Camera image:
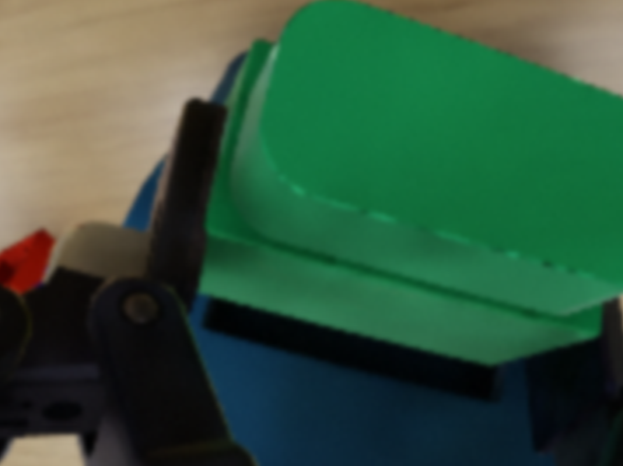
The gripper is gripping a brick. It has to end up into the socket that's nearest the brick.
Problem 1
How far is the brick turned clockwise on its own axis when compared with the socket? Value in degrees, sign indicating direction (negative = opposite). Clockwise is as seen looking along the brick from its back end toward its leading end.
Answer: -4
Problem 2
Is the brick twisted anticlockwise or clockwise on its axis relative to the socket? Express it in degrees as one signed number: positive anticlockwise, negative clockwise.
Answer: +4
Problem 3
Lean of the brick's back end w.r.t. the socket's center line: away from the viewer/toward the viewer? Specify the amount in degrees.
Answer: toward, 3 deg
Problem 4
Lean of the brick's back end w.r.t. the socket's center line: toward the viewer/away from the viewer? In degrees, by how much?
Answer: toward, 3 deg
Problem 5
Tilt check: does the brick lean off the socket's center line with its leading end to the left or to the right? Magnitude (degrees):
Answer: left, 13 deg
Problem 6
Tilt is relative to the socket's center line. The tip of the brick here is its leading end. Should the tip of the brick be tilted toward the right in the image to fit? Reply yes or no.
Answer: yes
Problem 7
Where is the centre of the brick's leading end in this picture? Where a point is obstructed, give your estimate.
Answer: [355, 249]
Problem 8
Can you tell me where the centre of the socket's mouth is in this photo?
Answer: [368, 294]
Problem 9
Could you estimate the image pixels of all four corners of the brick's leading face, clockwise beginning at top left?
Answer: [214, 126], [514, 216], [493, 366], [172, 285]
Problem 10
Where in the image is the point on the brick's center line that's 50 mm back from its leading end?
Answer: [468, 163]
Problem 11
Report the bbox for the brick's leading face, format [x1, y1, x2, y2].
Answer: [172, 126, 514, 366]
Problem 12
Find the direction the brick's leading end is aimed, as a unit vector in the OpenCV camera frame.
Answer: [-0.32, 0.31, 0.90]
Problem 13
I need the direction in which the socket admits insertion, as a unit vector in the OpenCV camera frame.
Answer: [-0.12, 0.43, 0.89]
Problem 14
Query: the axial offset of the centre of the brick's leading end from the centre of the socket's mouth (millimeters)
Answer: 26.6 mm
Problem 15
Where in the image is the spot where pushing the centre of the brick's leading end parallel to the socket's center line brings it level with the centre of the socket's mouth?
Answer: [342, 293]
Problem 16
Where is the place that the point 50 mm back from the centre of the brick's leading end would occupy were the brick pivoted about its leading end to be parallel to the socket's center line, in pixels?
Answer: [394, 118]
